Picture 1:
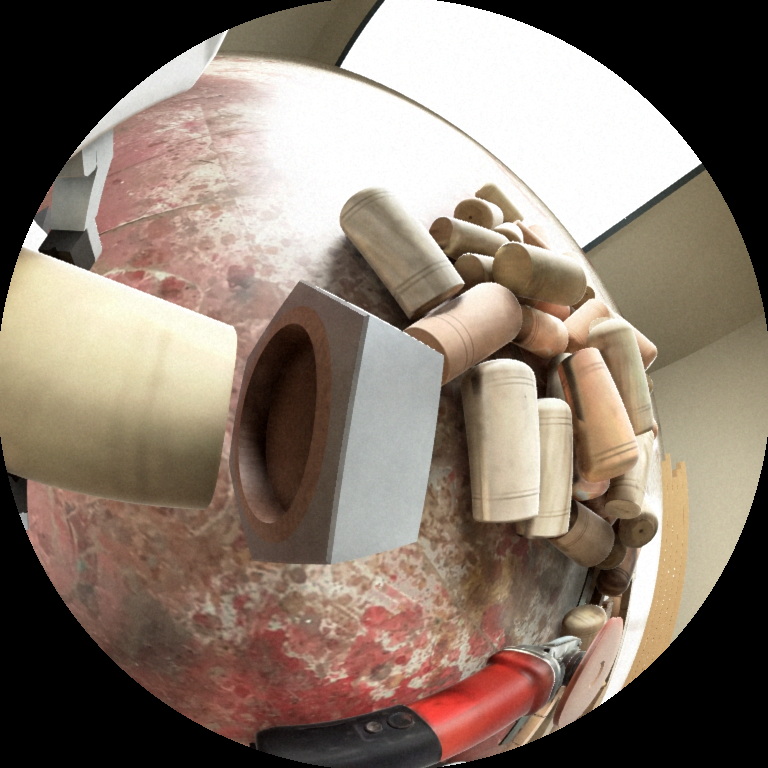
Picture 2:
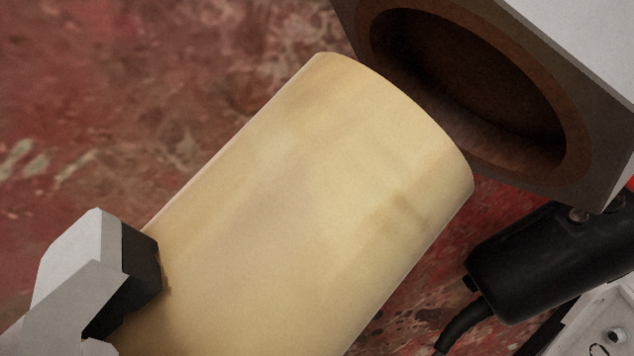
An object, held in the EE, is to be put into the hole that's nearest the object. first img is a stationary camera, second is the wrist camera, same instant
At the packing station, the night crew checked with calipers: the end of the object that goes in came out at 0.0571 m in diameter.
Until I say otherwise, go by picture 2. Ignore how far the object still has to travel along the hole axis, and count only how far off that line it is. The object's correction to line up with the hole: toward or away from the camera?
Toward

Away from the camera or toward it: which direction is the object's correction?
Toward the camera.

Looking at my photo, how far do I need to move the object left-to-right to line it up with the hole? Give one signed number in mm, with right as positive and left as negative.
+8.3 mm
